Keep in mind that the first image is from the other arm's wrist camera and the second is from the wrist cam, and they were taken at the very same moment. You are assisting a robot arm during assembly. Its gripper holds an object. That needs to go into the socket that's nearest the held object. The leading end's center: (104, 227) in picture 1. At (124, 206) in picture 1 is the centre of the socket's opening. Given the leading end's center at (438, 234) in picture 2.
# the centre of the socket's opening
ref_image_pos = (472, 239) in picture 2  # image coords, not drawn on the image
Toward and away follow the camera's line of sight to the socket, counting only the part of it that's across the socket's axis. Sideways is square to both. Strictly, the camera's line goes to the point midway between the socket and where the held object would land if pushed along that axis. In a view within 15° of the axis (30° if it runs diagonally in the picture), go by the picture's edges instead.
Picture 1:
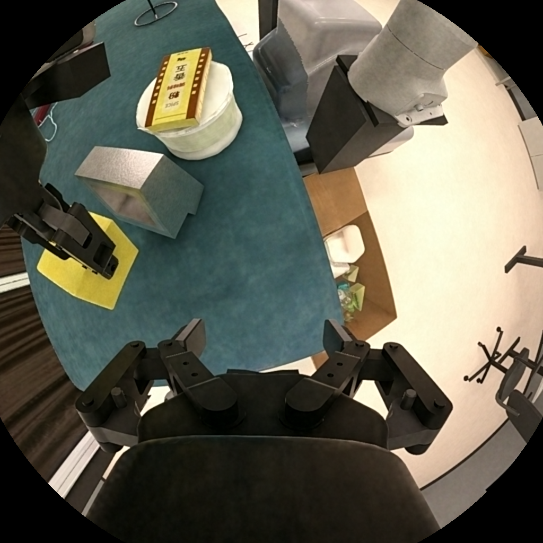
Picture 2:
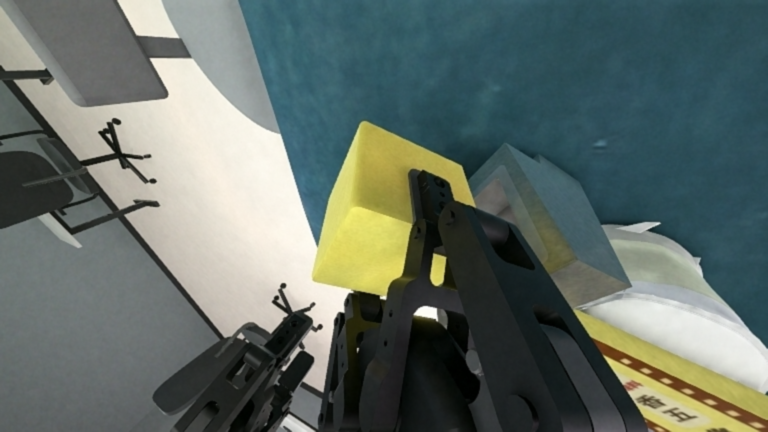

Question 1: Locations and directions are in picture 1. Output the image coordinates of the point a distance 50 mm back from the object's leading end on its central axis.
(83, 270)
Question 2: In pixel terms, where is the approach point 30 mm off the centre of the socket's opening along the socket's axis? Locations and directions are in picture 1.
(111, 229)
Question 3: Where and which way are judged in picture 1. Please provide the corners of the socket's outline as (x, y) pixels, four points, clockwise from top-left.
(88, 183), (134, 195), (159, 227), (117, 213)
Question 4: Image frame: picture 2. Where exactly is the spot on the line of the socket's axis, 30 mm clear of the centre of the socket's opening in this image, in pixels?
(440, 224)
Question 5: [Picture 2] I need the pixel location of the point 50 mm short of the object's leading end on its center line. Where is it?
(372, 210)
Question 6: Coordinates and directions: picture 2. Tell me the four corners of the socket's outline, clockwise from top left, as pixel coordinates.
(438, 231), (497, 176), (533, 253), (447, 303)
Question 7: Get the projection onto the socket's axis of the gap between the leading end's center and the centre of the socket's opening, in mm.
32.9 mm
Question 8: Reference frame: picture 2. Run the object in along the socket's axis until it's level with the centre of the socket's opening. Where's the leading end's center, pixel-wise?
(476, 250)
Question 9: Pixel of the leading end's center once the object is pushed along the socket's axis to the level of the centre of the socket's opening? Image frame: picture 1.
(119, 201)
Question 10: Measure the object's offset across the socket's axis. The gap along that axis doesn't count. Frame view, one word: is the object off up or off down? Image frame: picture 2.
down
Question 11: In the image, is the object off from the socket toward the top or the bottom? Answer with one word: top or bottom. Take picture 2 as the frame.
bottom
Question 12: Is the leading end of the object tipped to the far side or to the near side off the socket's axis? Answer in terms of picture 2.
far side
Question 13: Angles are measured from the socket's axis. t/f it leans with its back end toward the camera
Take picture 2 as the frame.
true
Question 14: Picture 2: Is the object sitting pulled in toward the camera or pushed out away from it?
Pulled in toward the camera, 8.8 mm.
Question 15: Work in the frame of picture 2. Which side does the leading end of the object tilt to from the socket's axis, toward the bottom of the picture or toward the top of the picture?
up
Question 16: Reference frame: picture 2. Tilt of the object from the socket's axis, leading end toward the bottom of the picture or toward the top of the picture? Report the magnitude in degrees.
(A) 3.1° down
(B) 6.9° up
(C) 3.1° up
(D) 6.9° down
C
